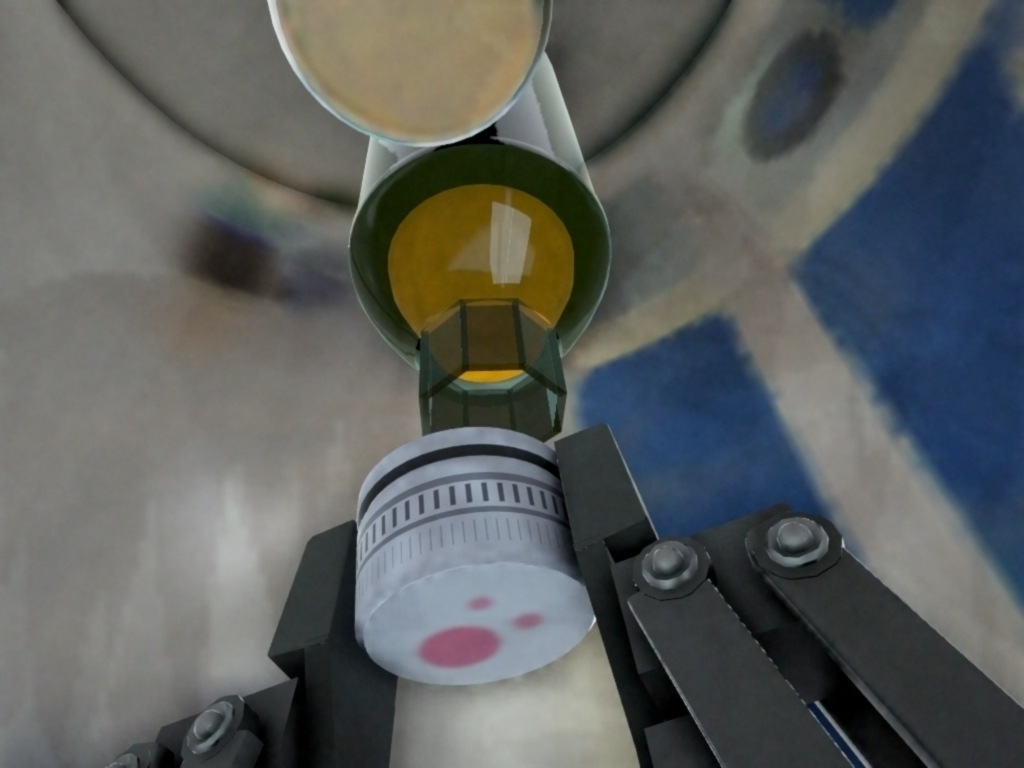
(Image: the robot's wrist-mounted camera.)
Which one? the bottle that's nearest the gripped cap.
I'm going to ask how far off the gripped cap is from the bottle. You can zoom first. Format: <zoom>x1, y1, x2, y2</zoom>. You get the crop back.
<zoom>250, 300, 670, 720</zoom>
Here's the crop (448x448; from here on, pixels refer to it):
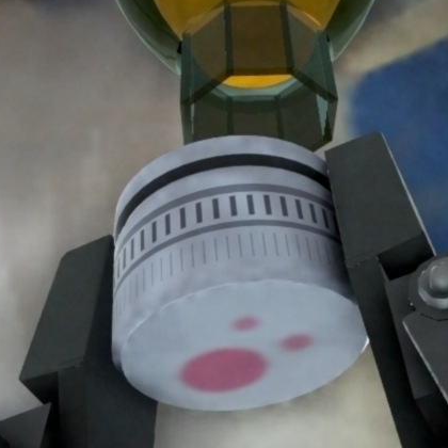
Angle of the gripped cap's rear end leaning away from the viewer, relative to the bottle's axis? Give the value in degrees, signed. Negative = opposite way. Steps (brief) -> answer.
If it were straight, the gripped cap would be seen about 57° from end-on
It's seen about 51° from end-on
Its rear end leans 57 - 51 = 6° toward the viewer, so its leading end points away from the viewer
So: -6
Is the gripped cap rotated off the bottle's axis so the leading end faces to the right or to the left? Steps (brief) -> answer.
Leading end at [232, 217]
10 mm back along its center line: [239, 284]
If it were straight, that would be at [233, 289]
The difference has a component of 6.1 px to the right
At about 8.57 px/mm, that's 6.1 / 8.57 = 0.7 mm
Its rear end leans asin(0.7 / 10) = 4° that way, so its leading end points to the left
So: left
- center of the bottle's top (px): [259, 123]
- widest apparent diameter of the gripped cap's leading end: 231 px
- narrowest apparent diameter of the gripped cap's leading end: 146 px
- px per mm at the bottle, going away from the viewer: 4.6
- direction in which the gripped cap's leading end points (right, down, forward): [-0.14, -0.65, 0.75]
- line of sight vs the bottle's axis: 49°
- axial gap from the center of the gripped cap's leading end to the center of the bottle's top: 15.7 mm
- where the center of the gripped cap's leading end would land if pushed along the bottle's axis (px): [229, 123]
